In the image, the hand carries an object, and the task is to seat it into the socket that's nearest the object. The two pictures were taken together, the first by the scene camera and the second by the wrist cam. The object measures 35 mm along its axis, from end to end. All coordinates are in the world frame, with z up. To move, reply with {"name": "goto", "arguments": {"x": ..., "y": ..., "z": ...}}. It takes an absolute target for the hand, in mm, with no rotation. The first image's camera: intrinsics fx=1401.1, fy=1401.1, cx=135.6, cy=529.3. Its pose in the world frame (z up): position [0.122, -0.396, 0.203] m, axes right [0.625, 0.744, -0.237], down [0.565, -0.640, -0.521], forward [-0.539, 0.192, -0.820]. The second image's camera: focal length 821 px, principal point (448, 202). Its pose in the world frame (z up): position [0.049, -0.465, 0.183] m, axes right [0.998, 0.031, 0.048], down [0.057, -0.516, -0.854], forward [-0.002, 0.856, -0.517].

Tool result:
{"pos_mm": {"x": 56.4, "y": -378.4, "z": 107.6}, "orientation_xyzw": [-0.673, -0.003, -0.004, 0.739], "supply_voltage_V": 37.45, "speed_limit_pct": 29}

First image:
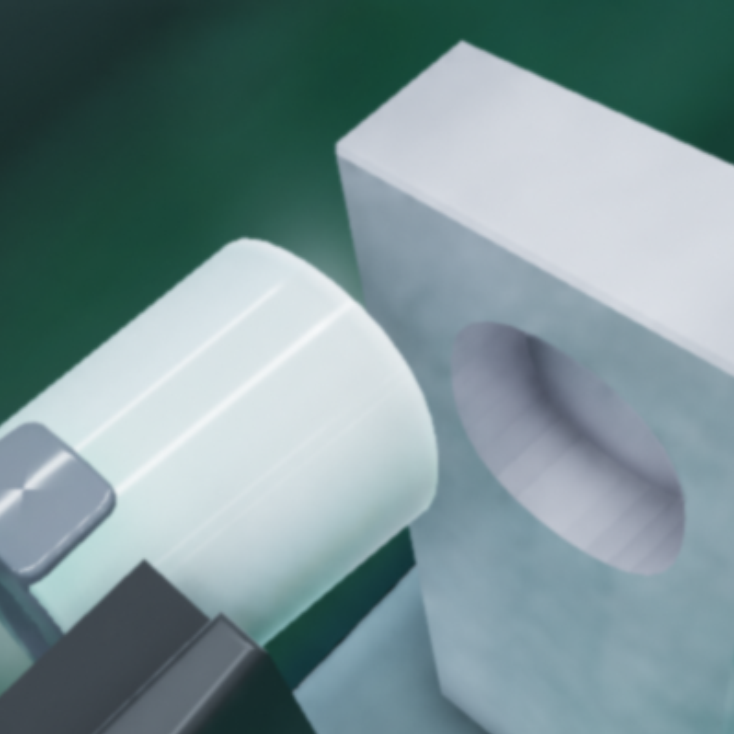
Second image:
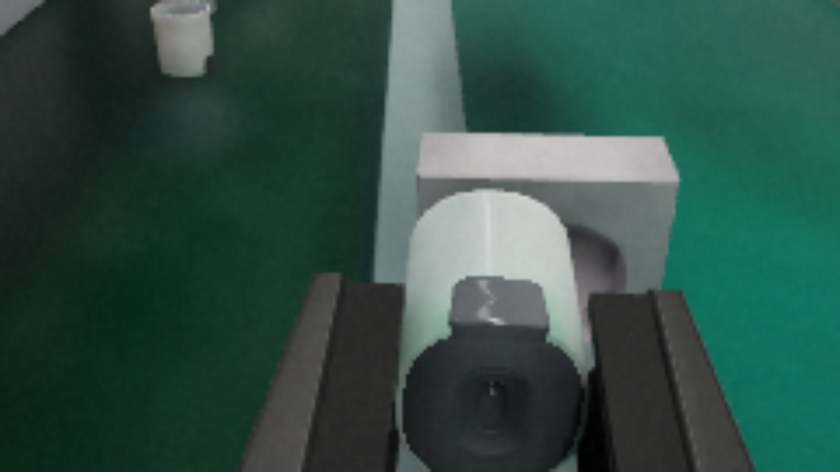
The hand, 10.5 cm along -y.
{"name": "goto", "arguments": {"x": 56.4, "y": -483.4, "z": 107.6}}
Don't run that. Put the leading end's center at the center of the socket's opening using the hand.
{"name": "goto", "arguments": {"x": 70.4, "y": -363.4, "z": 92.6}}
